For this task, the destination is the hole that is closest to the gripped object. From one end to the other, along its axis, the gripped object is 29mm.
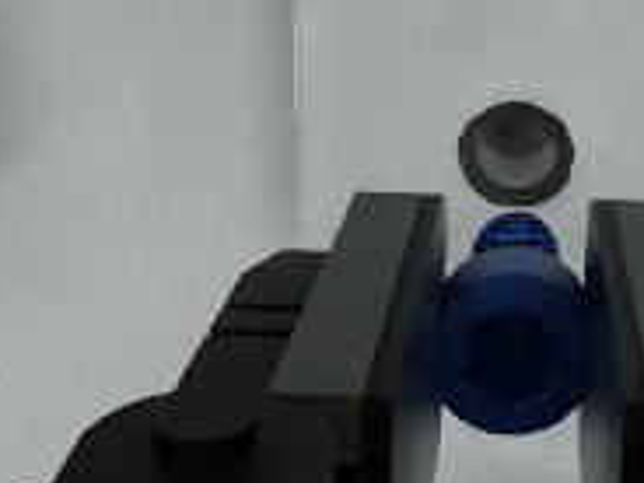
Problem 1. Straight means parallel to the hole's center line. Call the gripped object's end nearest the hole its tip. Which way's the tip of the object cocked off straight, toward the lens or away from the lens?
Away

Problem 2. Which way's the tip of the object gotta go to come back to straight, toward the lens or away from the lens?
Toward
